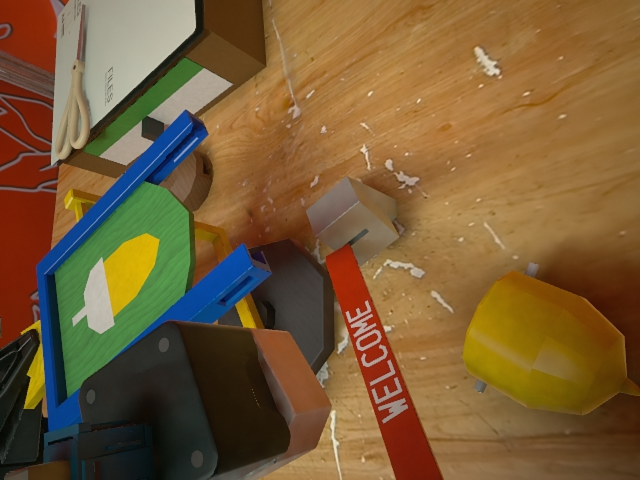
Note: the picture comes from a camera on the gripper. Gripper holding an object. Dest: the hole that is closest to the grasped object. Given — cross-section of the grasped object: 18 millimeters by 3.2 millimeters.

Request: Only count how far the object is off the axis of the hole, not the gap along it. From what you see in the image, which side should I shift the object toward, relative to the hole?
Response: The right
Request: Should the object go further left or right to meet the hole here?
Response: right
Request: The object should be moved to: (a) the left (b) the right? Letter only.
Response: b
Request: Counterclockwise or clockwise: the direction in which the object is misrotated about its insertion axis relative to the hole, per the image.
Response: clockwise
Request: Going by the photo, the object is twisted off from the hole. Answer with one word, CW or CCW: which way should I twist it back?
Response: CCW
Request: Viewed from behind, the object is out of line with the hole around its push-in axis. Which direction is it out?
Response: Clockwise
